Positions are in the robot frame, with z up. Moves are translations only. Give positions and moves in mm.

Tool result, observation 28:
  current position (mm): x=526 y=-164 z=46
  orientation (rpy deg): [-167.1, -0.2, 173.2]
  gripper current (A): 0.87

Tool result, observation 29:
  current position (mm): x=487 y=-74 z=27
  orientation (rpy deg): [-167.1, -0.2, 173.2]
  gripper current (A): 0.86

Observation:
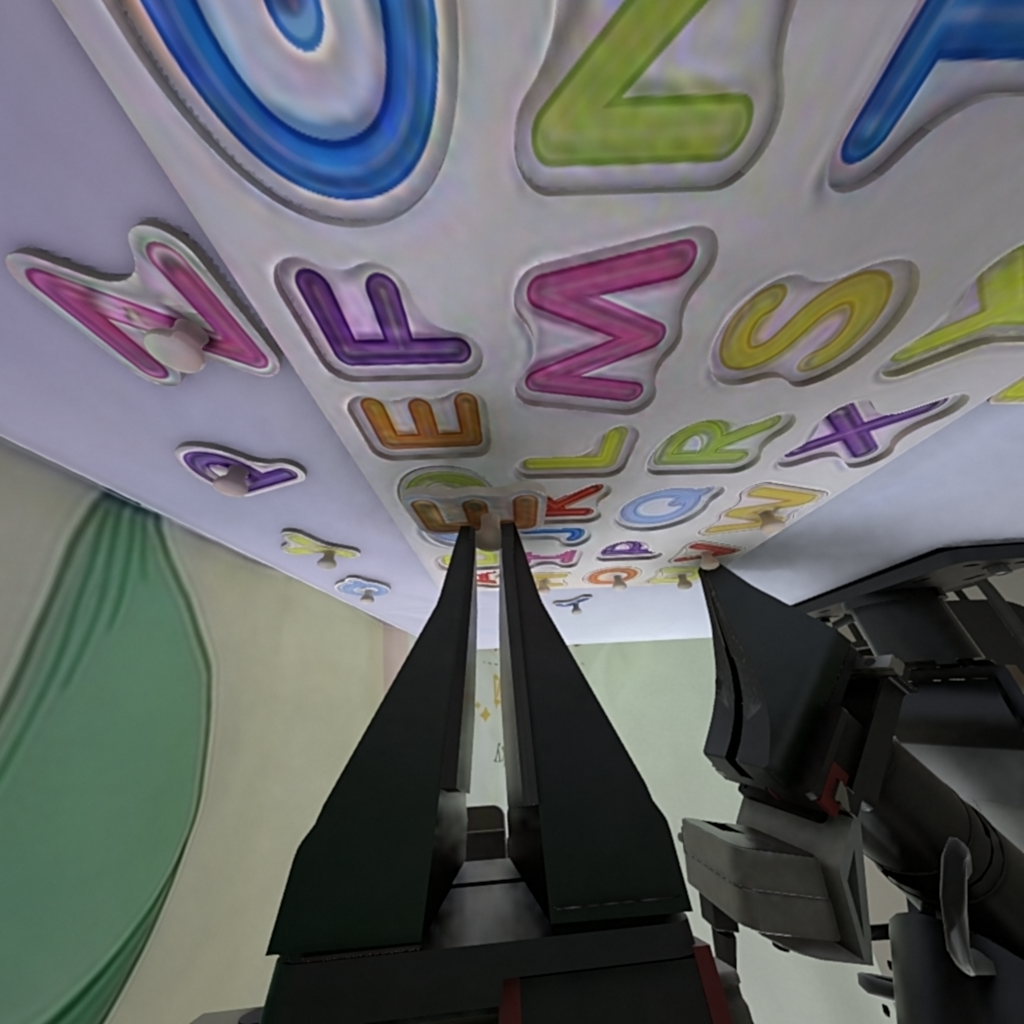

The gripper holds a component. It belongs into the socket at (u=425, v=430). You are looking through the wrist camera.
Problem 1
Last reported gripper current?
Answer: 0.86 A

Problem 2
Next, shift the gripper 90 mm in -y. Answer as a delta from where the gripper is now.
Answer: x=0 y=-90 z=0

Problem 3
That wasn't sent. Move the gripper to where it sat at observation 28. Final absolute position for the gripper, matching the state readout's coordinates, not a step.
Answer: x=526 y=-164 z=46

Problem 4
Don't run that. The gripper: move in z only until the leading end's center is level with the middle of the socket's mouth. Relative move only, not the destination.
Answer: x=0 y=0 z=-27
